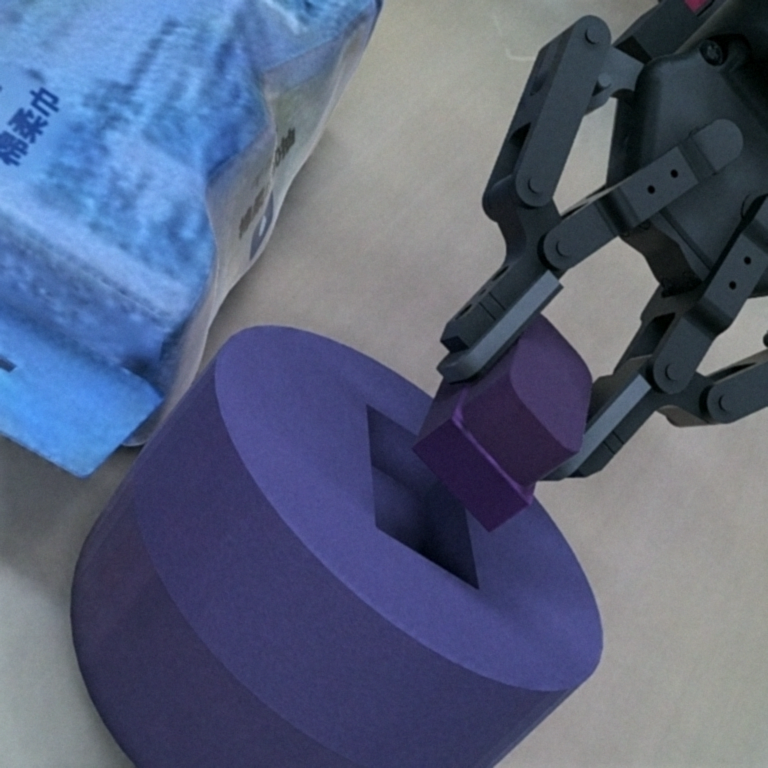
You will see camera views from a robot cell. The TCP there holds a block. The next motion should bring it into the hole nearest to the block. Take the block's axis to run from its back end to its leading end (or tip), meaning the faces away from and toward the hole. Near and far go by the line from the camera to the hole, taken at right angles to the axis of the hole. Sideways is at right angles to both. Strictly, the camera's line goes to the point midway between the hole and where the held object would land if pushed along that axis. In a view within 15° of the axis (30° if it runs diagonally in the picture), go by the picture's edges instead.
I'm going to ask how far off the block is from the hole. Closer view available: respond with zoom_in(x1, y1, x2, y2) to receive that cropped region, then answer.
zoom_in(290, 300, 700, 710)
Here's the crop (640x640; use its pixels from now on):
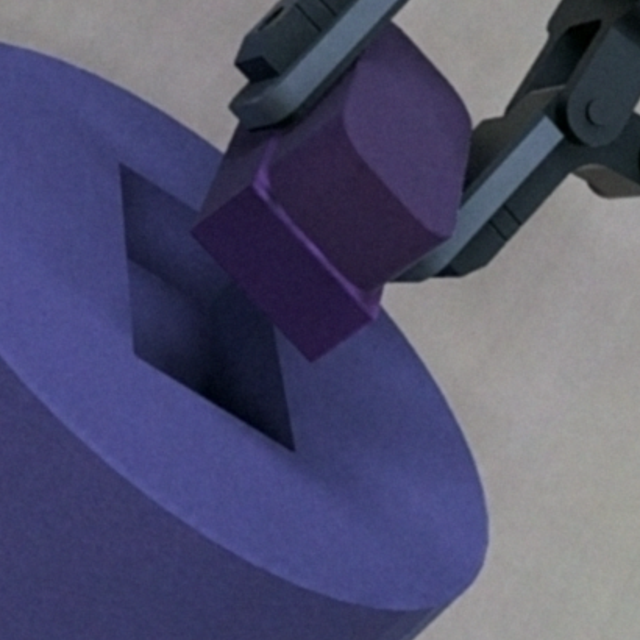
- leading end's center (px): (278, 219)
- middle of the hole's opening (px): (202, 298)
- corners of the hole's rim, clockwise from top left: (119, 160), (259, 251), (296, 454), (132, 355)
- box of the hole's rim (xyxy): [119, 160, 296, 454]
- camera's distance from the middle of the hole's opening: 37.9 cm
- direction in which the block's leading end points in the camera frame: [-0.71, 0.57, 0.42]
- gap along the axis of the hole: 23 mm
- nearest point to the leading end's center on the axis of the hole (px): (280, 211)
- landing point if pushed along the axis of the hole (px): (199, 306)

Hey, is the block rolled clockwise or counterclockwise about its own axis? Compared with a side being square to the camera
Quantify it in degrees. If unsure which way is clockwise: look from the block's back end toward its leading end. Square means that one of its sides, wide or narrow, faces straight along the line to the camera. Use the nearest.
15 deg counterclockwise

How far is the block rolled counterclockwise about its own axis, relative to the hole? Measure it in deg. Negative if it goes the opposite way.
-14

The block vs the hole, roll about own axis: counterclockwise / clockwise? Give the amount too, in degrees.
14 deg clockwise

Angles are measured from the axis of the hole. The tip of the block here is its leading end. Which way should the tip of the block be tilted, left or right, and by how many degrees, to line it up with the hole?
Right, 10 degrees

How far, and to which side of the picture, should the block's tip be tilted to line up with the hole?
10° to the right

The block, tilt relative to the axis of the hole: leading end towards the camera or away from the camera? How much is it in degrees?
4 deg away

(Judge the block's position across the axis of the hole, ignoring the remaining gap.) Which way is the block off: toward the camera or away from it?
Toward the camera, 4 mm.
